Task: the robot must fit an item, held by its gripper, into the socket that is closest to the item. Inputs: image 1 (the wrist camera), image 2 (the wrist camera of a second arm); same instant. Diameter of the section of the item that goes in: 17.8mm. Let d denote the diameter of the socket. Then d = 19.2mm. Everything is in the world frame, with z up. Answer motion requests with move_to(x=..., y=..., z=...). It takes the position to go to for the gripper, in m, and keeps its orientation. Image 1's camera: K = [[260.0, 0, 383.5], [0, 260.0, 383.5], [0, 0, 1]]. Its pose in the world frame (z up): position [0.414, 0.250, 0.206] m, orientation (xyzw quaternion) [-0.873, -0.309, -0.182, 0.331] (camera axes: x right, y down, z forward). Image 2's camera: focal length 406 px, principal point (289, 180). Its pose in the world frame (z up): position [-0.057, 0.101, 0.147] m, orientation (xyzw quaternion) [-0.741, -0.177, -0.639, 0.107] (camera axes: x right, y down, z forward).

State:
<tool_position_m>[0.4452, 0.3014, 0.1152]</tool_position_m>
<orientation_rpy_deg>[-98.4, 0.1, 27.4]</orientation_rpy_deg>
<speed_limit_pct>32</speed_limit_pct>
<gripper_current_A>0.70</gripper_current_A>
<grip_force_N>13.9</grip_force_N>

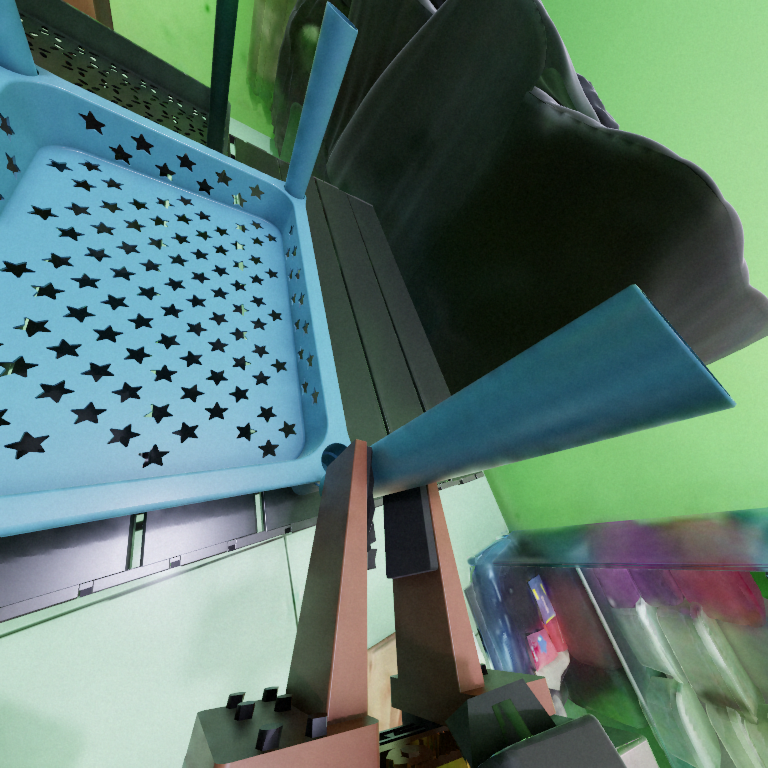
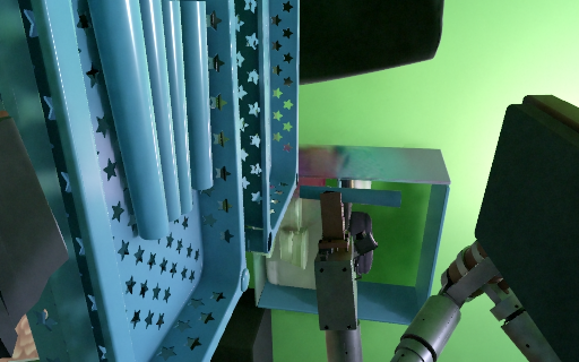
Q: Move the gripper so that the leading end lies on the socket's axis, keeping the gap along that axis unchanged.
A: move_to(x=0.4392, y=0.3167, z=0.1152)
